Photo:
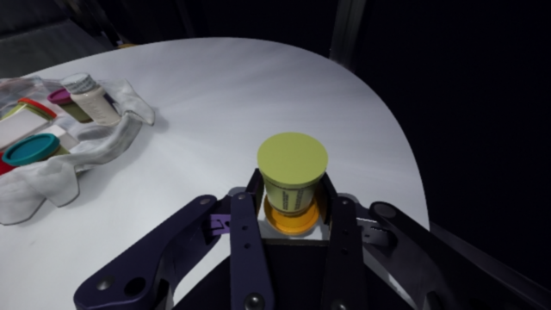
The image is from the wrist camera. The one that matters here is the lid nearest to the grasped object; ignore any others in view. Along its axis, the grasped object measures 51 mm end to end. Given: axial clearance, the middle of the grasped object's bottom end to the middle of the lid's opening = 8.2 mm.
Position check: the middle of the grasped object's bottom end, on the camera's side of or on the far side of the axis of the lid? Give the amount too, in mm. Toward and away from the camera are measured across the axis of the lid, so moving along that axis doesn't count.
far side, 3.3 mm
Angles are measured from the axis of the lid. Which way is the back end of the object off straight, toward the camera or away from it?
Away from the camera, by 2°.
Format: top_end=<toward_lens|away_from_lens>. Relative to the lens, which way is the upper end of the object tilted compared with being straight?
top_end=away_from_lens
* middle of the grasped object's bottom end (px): (289, 195)
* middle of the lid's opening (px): (291, 203)
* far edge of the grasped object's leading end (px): (290, 177)
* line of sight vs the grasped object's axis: 30°
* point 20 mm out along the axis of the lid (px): (292, 191)
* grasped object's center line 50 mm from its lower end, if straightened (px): (290, 157)
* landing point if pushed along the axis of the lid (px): (289, 199)
